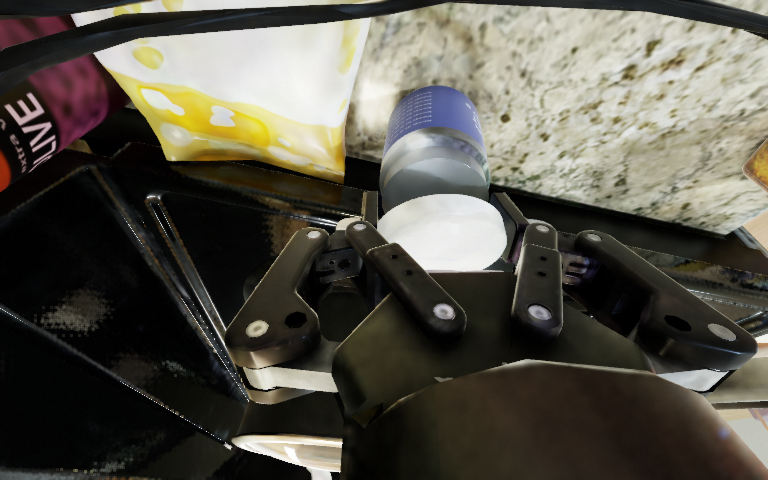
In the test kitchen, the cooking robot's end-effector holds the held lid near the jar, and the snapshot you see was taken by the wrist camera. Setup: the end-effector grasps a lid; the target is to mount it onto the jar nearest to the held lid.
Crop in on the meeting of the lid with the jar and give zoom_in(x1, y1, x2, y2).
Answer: zoom_in(280, 90, 500, 310)
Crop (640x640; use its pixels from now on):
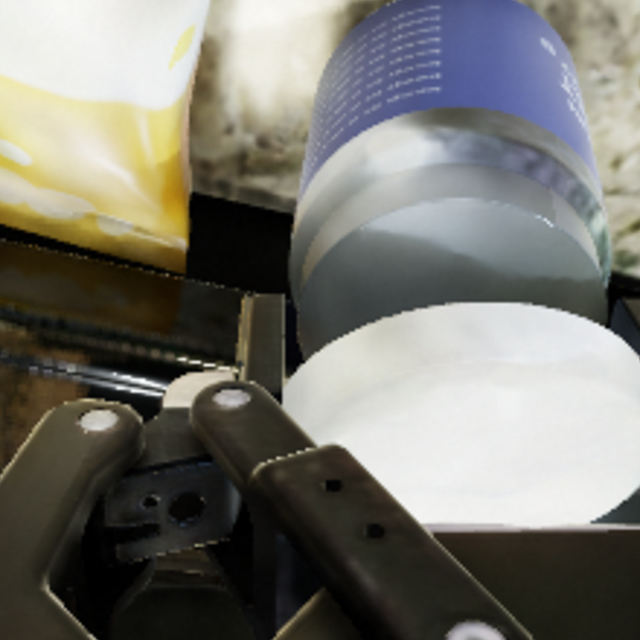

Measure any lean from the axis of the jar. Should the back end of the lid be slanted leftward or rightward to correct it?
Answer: It should be slanted leftward.

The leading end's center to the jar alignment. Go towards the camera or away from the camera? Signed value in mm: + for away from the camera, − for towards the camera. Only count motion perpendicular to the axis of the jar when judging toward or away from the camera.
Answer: -4.5

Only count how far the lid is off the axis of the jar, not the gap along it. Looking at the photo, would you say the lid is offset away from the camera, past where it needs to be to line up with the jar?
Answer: Yes

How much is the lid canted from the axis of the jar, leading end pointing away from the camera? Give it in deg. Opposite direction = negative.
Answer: -9

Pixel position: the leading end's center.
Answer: (455, 424)

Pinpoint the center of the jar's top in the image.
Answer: (448, 333)

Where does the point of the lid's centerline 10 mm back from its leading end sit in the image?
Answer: (462, 472)

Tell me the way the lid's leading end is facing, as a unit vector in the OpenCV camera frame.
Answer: [-0.01, -0.84, 0.54]

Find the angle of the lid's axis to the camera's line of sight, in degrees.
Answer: 57 degrees

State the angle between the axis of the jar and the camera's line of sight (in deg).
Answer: 42 degrees

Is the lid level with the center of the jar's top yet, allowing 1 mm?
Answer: No

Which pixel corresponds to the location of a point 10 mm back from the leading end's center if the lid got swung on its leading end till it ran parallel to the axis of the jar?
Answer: (458, 467)

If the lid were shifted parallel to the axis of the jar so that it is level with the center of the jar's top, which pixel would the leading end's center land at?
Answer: (452, 350)

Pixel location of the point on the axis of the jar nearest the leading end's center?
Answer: (451, 407)
